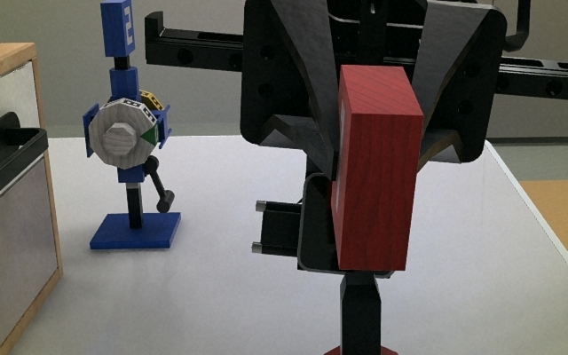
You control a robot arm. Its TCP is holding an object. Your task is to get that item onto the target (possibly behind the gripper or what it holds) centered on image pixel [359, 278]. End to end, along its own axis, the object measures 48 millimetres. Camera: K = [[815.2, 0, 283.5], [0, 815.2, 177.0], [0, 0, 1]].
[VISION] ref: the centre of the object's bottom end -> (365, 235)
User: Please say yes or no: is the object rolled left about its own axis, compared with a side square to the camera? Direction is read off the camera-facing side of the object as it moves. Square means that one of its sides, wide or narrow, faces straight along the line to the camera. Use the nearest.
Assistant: No
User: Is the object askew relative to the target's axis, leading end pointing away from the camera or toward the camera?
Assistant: Away
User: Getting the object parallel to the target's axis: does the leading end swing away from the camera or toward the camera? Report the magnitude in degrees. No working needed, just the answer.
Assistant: Toward, 7°
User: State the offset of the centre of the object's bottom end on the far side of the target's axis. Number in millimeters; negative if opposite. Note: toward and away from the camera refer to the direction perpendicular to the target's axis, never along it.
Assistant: +5.3
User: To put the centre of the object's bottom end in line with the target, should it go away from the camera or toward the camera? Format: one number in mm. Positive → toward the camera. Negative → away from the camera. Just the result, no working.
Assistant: +5.3
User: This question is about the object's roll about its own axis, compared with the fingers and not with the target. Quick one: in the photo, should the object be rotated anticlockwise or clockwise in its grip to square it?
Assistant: It should be rotated clockwise in its grip.
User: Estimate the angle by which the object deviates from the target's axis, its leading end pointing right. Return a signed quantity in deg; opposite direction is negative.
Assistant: -4
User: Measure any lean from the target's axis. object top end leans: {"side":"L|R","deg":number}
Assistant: {"side":"R","deg":4}
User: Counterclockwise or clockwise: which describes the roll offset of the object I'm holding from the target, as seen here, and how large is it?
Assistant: Counterclockwise, 7°.
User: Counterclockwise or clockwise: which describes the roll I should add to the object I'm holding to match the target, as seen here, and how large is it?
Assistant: Clockwise, 7°.
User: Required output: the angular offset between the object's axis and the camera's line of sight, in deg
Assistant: 60°
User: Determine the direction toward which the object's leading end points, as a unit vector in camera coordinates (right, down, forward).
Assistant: [-0.04, 0.90, 0.44]
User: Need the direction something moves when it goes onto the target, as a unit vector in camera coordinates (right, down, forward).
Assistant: [0.03, 0.95, 0.32]
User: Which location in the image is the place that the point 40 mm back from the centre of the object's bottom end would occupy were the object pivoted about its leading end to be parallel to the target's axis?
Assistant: (366, 108)
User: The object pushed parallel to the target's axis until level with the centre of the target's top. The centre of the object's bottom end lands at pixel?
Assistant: (365, 271)
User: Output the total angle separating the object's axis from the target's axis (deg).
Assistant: 9°
